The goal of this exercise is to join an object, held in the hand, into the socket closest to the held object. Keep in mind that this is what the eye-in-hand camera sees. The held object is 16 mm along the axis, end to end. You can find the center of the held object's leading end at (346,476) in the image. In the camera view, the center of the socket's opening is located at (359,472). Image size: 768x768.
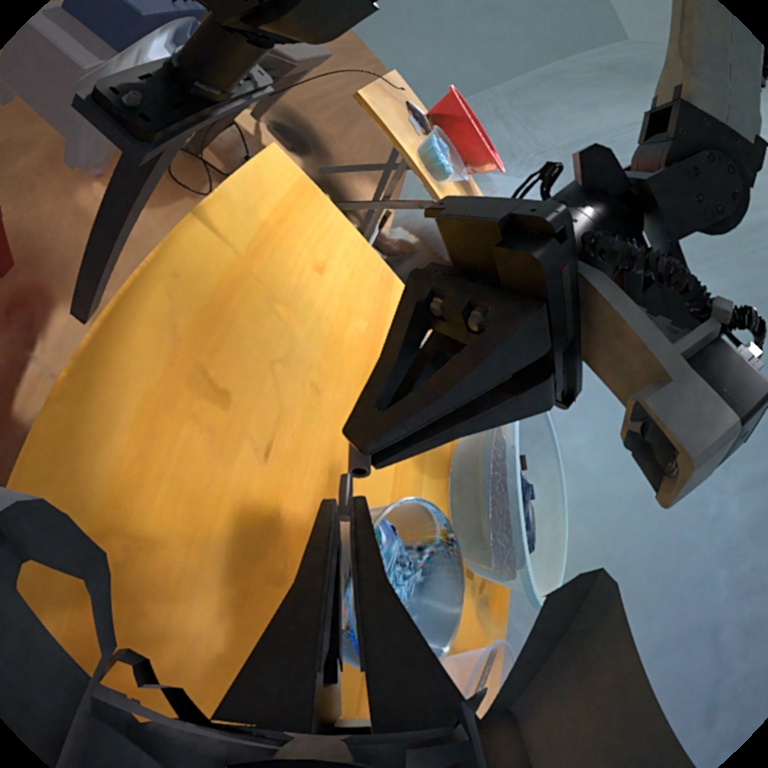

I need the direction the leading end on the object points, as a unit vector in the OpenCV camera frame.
[-0.01, -0.74, 0.67]
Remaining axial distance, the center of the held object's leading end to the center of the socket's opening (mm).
3 mm
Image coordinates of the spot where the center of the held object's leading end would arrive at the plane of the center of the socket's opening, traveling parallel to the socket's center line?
(347,468)
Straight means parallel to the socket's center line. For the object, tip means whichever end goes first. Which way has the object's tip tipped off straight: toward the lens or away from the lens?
Toward the lens, by 4°.
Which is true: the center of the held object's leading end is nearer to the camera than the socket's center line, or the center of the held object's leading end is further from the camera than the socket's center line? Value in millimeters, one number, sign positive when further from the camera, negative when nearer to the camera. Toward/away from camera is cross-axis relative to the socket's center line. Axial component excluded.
-2
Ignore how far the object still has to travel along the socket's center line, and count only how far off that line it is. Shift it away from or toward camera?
Away
